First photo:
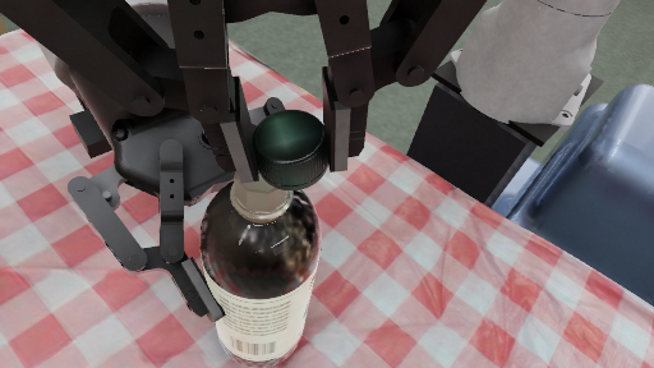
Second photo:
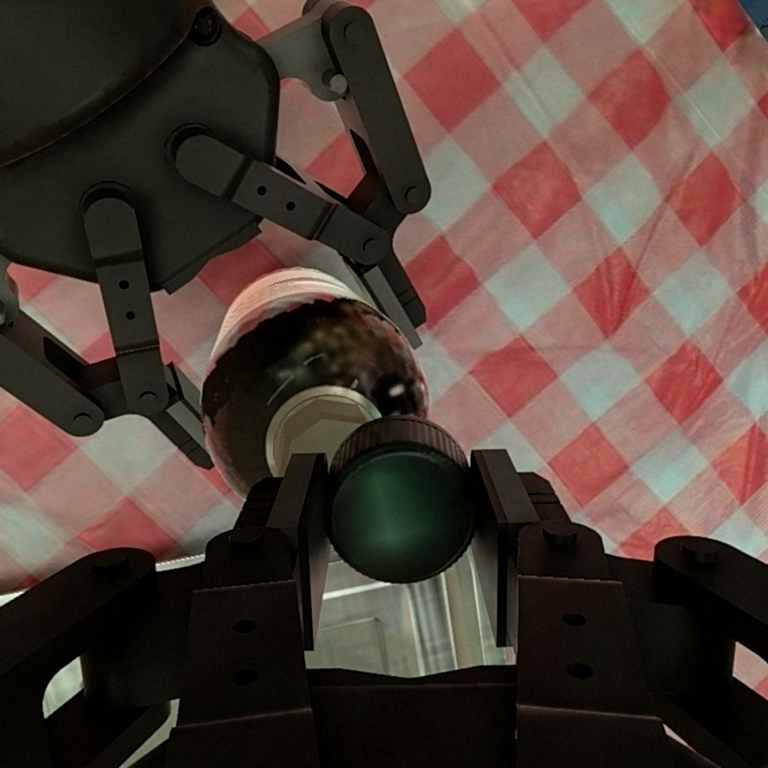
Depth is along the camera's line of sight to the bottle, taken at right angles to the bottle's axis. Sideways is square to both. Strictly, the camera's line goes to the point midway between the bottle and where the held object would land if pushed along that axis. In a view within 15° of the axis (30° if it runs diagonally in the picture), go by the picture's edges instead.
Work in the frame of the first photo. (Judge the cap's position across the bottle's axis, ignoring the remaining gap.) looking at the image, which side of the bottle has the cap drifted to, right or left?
right
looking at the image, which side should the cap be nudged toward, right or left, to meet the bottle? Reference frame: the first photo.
left
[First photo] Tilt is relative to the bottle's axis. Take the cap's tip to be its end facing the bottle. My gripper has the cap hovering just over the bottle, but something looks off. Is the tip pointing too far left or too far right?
Too far right.
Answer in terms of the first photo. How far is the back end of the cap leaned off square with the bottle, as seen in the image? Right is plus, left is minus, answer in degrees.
-9°
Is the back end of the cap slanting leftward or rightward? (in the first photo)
It slants leftward.
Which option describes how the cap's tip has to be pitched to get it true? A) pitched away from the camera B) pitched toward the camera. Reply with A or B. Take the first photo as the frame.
B
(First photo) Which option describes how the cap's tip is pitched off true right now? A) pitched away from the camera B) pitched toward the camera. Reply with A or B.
A
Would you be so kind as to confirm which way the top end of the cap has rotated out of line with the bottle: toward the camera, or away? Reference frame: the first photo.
Toward
